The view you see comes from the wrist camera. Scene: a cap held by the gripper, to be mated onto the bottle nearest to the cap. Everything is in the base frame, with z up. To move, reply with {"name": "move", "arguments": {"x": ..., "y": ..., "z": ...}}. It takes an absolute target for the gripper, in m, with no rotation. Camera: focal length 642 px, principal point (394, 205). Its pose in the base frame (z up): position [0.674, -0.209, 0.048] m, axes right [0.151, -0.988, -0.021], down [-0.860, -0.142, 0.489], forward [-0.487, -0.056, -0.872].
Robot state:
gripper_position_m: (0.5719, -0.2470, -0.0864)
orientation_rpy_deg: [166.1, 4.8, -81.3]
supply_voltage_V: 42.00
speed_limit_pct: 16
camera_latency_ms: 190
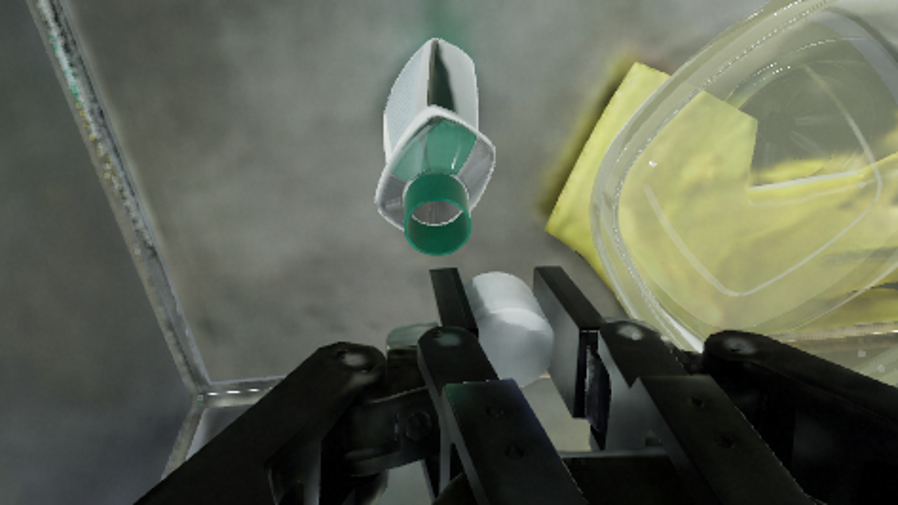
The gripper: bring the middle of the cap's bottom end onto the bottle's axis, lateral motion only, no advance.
{"name": "move", "arguments": {"x": 0.5769, "y": -0.2327, "z": -0.0864}}
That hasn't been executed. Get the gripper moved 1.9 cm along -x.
{"name": "move", "arguments": {"x": 0.5529, "y": -0.2470, "z": -0.0864}}
